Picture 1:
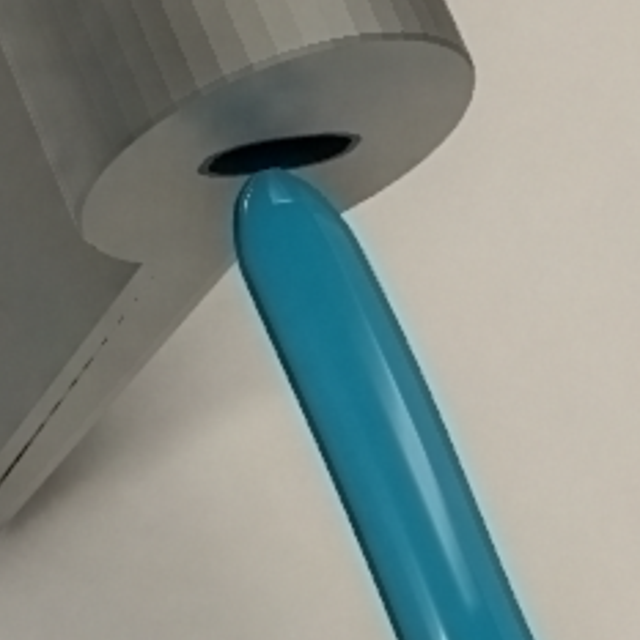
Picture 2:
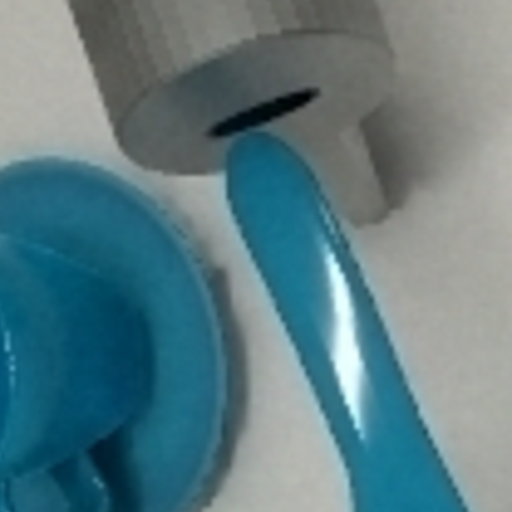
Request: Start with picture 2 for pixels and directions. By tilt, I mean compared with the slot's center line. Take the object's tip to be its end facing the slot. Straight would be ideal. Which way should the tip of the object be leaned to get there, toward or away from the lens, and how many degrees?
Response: Away from the lens, 4°

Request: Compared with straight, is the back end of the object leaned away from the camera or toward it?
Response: Away from the camera

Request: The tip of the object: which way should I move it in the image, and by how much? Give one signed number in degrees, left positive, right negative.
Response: -5°

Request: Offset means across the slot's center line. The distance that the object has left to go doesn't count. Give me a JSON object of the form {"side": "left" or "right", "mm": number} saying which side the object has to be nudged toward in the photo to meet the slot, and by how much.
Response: {"side": "right", "mm": 2.9}
